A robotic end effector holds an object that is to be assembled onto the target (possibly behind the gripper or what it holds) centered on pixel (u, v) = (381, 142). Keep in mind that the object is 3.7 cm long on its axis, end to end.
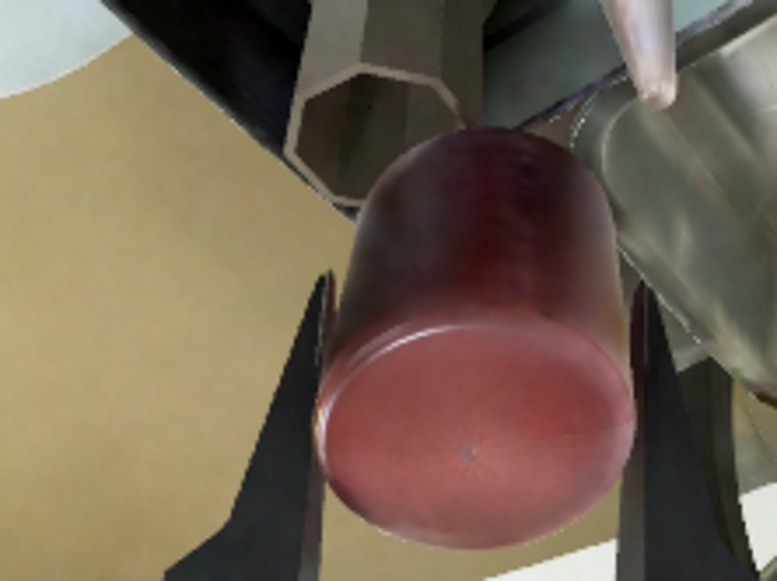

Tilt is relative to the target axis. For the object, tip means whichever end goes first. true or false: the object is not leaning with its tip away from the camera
false

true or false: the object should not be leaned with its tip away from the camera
true

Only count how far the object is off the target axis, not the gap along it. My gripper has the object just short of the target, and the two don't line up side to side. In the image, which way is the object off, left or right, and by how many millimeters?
Right, 13.7 mm

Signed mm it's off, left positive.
-13.7 mm
